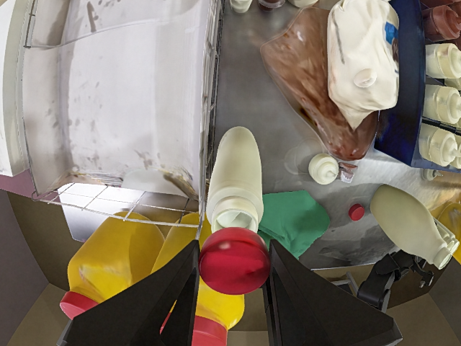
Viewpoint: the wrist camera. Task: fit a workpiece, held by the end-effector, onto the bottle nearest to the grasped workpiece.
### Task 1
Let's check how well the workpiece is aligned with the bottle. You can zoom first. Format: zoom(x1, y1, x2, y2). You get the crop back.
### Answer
zoom(170, 170, 290, 290)
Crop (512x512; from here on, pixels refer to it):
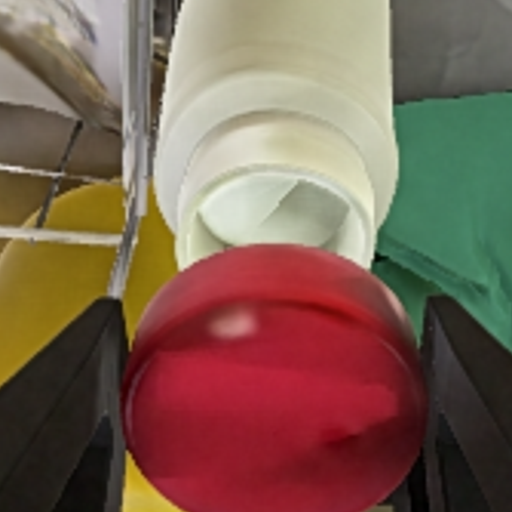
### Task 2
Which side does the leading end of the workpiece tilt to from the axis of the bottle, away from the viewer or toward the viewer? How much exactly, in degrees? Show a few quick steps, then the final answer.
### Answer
If it were straight, the workpiece would be seen about 44° from end-on
It's seen about 34° from end-on
Its tail end leans 44 - 34 = 10° toward the viewer, so its leading end points away from the viewer
=> away, 10°
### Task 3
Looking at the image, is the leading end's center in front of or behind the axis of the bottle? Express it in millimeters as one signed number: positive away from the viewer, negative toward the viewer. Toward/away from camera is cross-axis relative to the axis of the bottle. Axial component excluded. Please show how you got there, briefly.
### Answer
Leading end at (274, 369), bottle at (275, 251)
Gap along the axis ≈ 29.9 mm
Pushed straight on, it lands at (275, 240)
Its miss has a component of 10.9 px toward the viewer
Scale that way ≈ 4.96 px/mm
Offset = 10.9 / 4.96 = 2.2 mm
=> -2.2
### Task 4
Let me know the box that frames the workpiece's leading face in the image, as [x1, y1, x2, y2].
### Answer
[132, 241, 418, 476]
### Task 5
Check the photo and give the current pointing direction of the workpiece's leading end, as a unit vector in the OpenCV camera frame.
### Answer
[0.03, -0.18, 0.98]
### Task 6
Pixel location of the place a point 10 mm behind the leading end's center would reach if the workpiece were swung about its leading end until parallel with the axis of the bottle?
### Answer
(274, 423)
